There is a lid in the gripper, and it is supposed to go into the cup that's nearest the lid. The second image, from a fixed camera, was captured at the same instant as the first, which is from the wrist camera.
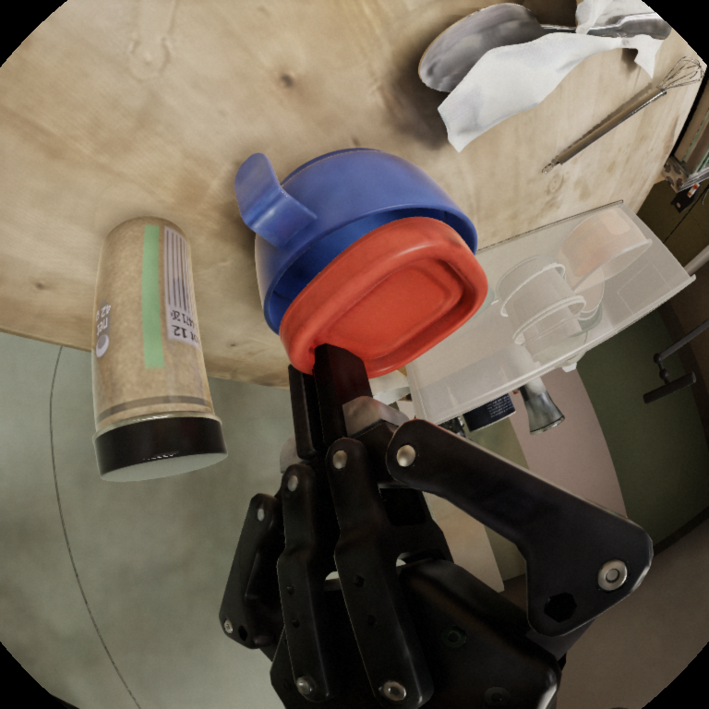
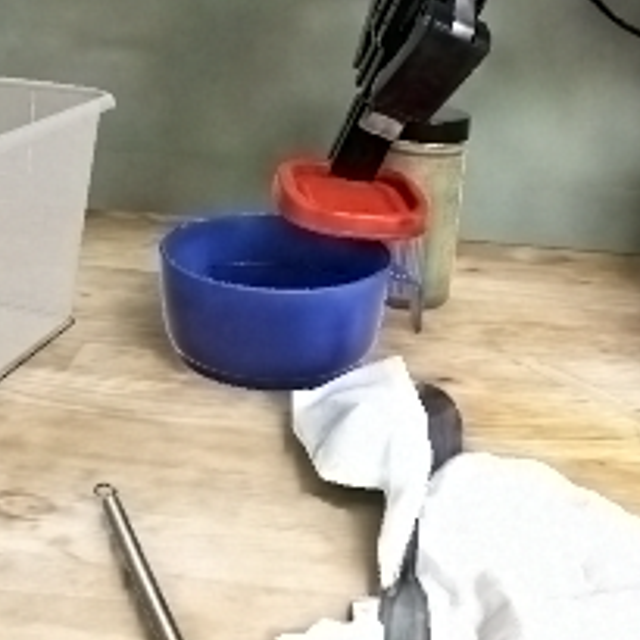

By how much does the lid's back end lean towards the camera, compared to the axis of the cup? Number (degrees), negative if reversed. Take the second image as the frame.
5

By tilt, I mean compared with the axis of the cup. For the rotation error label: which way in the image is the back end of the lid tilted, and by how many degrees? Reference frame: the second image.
Right, 5°

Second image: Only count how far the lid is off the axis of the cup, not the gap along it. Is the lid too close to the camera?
Yes.
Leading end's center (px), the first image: (386, 309)
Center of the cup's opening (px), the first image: (377, 290)
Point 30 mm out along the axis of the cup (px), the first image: (402, 346)
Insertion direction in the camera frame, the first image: [-0.34, -0.89, 0.31]
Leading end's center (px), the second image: (345, 205)
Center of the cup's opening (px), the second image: (275, 247)
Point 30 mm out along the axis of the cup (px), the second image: (279, 185)
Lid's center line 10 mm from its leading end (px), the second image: (349, 184)
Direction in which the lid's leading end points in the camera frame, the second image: [-0.12, 0.91, 0.39]
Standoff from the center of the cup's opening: 24.4 mm
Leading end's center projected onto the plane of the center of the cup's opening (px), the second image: (342, 256)
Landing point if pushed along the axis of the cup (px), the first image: (361, 256)
